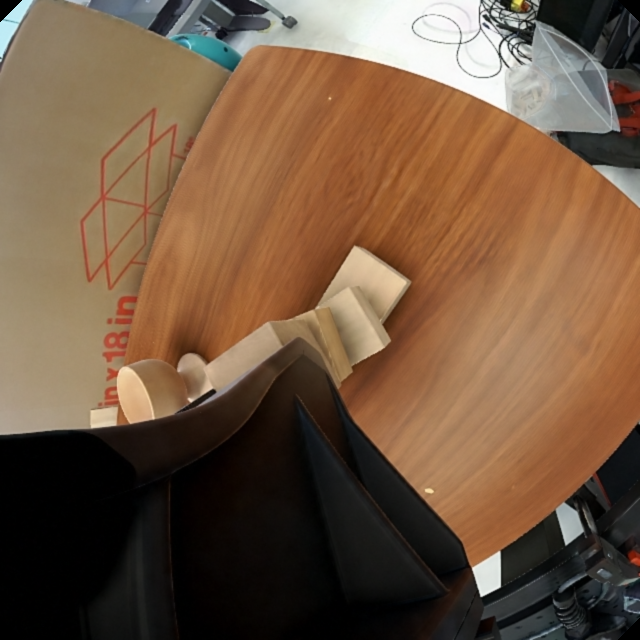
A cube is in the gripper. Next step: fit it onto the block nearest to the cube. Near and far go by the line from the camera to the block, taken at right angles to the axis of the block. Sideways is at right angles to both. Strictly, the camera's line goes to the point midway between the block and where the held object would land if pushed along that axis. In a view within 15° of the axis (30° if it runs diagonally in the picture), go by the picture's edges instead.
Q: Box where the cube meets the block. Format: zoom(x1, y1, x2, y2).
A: zoom(220, 310, 400, 490)
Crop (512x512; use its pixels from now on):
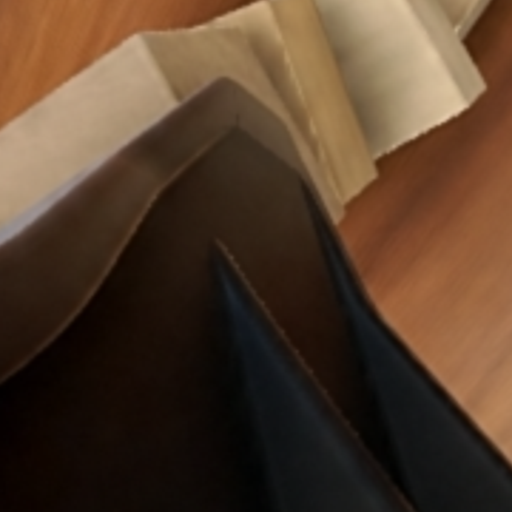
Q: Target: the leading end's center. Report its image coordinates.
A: [202, 171]
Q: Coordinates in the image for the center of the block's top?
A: [215, 133]
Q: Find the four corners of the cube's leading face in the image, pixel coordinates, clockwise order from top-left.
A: [73, 131], [238, 23], [349, 213], [171, 305]
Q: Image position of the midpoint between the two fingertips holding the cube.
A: [133, 167]
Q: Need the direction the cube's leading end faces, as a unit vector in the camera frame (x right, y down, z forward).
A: [0.30, -0.04, 0.95]
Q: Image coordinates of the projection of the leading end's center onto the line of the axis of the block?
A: [205, 137]
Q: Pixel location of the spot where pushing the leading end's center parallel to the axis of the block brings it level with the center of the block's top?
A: [212, 166]
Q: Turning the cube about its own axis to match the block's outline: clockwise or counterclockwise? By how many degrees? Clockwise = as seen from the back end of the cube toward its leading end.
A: Clockwise, 11 degrees
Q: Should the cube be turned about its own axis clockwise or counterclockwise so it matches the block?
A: Clockwise
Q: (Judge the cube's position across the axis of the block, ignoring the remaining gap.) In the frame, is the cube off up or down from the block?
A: down
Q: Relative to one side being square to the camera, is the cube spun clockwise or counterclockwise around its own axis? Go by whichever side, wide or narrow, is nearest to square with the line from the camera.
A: Counterclockwise
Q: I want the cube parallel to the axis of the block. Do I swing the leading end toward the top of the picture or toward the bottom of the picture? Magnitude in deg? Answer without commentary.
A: Up, 1 degree
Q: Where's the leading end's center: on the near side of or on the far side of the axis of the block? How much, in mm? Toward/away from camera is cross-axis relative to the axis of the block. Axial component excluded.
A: Far side, 2.8 mm
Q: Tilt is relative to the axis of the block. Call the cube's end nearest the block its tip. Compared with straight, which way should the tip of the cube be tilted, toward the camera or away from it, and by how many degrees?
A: Toward the camera, 9°
